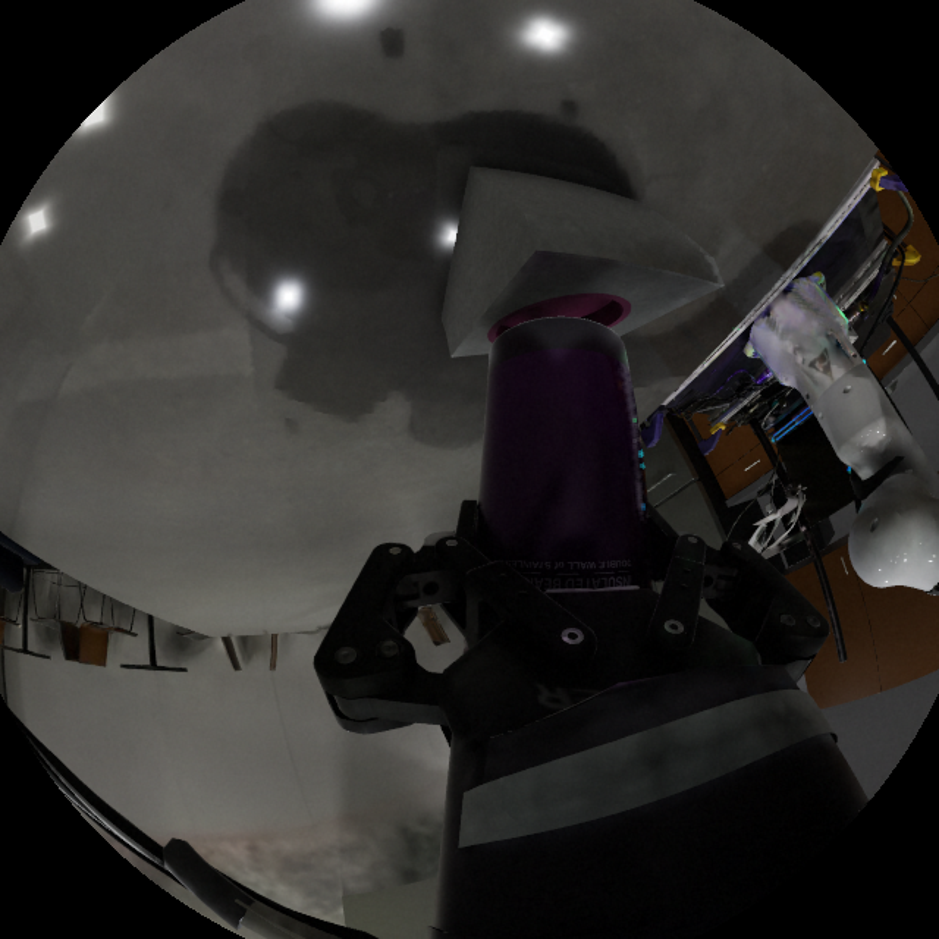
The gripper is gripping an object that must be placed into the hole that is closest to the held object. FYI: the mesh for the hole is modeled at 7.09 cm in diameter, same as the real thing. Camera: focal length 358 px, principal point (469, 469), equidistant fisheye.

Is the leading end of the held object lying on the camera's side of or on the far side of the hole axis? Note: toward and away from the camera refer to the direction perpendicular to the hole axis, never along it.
camera's side
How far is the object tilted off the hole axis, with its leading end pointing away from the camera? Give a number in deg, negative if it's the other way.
16
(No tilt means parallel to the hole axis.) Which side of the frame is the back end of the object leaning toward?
Left
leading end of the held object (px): (557, 353)
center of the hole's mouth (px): (560, 324)
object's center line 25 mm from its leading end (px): (560, 399)
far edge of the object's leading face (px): (562, 380)
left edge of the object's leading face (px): (492, 359)
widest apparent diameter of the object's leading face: 134 px
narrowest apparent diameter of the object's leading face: 67 px
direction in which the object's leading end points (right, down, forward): [0.04, -0.98, 0.19]
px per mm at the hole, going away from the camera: 0.6
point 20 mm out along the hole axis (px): (568, 359)
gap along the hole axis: 18.9 mm
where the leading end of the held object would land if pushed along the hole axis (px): (548, 318)
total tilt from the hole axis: 18°
